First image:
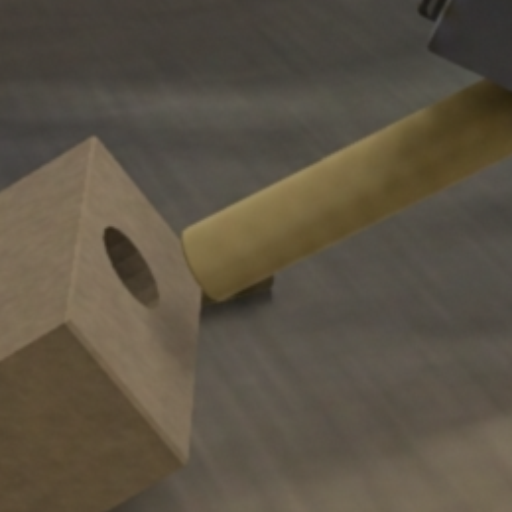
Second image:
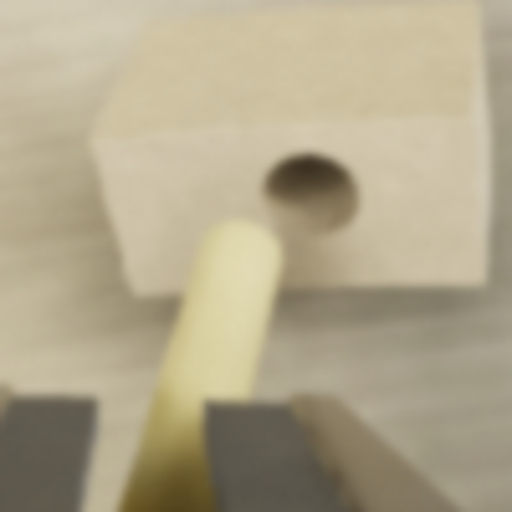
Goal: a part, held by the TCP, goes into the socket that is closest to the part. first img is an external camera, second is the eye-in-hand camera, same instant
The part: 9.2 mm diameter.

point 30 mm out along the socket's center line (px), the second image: (275, 352)
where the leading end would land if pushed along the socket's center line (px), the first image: (134, 305)
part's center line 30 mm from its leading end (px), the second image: (190, 438)
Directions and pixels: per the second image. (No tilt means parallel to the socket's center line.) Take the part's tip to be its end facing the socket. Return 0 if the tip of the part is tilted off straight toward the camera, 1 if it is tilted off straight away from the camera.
0
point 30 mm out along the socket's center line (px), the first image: (342, 142)
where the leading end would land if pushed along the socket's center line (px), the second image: (254, 207)
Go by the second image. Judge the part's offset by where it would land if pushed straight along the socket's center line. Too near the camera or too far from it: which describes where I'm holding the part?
Too far from it.
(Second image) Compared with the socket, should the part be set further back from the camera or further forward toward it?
Further forward
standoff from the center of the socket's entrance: 9 mm
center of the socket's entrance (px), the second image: (311, 195)
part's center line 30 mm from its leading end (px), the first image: (425, 153)
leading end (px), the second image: (242, 251)
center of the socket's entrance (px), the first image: (131, 267)
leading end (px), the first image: (200, 266)
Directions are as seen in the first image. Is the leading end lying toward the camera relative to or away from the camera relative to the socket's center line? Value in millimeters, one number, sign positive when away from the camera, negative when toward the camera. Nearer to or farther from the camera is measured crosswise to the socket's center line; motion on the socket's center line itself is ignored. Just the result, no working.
-6
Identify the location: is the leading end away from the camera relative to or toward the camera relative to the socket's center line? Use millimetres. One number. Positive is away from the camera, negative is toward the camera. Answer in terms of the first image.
-6
